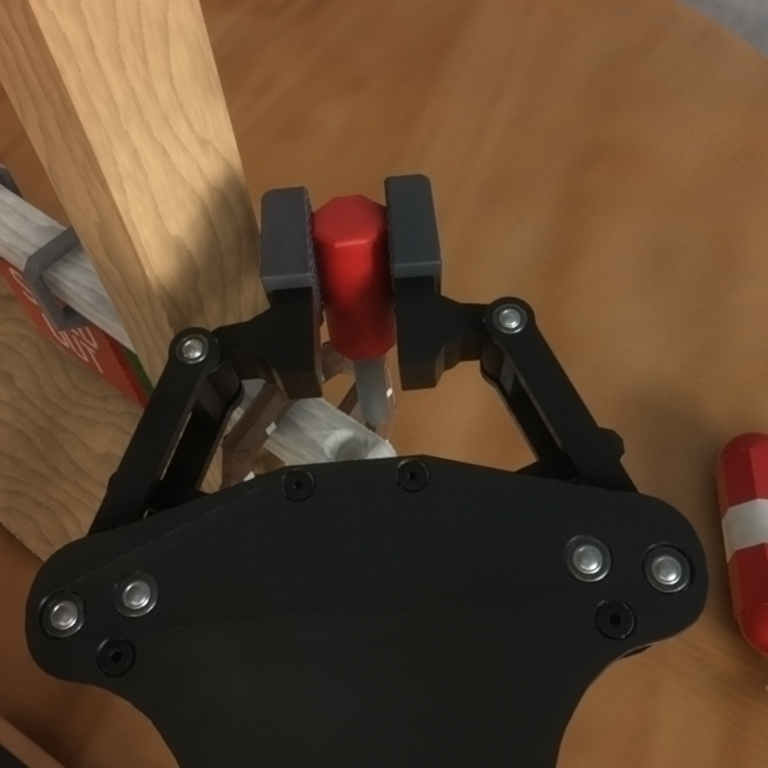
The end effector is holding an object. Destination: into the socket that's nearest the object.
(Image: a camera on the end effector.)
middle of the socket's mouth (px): (346,447)
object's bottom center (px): (376,422)
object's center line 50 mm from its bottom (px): (352,244)
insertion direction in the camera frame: [0.07, 0.58, 0.81]
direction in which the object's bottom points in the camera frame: [0.08, 0.64, 0.76]
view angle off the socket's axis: 32°
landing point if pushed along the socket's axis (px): (377,426)
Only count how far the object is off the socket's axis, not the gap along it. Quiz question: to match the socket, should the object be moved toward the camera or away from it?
Toward it
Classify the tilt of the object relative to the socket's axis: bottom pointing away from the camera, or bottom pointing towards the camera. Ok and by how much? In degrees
towards, 4°
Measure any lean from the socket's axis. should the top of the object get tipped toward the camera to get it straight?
yes
